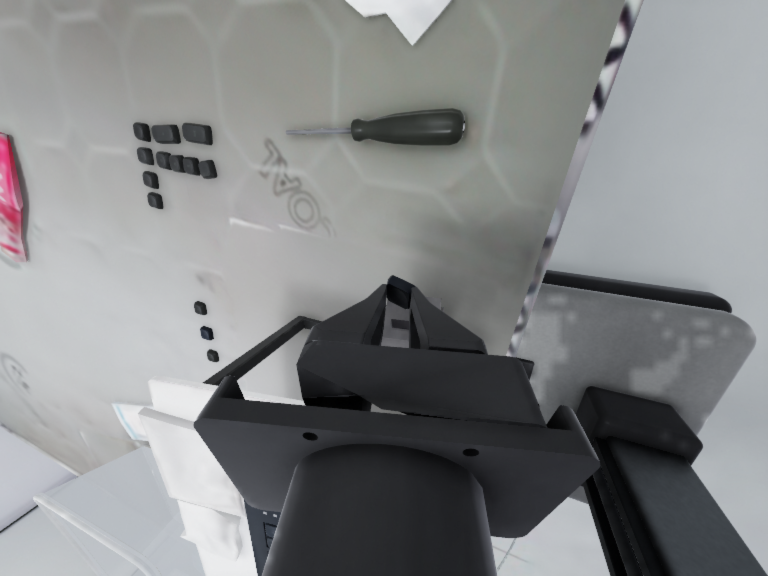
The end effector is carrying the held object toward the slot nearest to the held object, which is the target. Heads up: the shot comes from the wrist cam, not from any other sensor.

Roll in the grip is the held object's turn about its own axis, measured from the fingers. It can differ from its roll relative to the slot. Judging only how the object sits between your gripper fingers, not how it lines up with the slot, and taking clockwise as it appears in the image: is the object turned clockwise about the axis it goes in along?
Yes

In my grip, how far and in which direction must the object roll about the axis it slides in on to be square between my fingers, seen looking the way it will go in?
29° counterclockwise

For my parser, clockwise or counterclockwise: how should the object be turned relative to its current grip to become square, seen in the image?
counterclockwise

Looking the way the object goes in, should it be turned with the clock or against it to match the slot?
Against it

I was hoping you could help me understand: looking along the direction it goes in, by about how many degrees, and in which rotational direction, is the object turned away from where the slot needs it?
23° clockwise

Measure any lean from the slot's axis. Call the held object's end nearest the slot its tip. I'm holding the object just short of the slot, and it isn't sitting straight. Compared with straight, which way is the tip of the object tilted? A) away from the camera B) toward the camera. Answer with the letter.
B

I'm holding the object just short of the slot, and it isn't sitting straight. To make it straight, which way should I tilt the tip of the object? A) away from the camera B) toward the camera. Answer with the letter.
A

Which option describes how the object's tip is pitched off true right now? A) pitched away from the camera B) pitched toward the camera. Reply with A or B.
B

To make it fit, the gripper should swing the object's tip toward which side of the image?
Right

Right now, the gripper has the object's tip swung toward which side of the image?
Left

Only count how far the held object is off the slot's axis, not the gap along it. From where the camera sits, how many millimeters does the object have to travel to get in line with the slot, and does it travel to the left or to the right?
2 mm, to the right

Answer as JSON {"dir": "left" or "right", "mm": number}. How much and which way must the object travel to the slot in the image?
{"dir": "right", "mm": 2}

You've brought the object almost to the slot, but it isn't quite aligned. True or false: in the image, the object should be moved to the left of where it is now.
False
